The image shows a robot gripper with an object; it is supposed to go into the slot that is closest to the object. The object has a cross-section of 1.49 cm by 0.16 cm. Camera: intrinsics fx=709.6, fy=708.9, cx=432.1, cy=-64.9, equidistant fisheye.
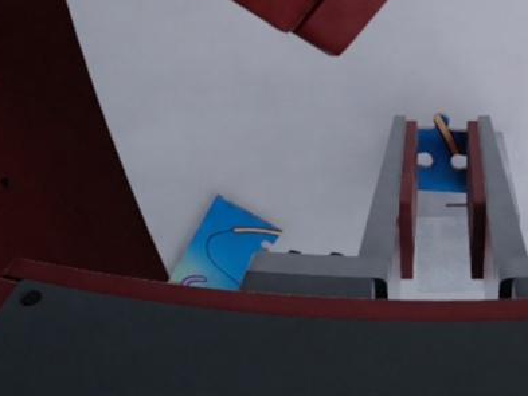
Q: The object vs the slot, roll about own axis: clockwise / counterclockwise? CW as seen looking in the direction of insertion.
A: Clockwise
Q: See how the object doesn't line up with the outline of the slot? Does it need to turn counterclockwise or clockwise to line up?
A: counterclockwise
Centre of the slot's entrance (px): (472, 204)
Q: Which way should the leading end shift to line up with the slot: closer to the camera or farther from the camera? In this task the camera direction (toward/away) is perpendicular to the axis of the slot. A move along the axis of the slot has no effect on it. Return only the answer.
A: Farther
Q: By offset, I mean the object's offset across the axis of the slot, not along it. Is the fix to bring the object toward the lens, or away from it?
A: Away from the lens, 8.3 mm.
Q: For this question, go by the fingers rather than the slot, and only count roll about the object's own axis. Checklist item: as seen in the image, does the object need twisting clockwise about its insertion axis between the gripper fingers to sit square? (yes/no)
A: No
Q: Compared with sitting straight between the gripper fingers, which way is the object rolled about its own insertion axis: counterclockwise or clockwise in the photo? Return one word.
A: clockwise
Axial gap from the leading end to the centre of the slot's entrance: 9.8 mm
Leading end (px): (441, 190)
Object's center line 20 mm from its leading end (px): (441, 129)
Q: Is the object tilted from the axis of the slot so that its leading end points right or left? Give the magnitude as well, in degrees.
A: Left, 1 deg
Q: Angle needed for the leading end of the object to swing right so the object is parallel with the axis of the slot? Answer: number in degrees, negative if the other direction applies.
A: +1
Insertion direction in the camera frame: [0.02, 0.99, 0.15]
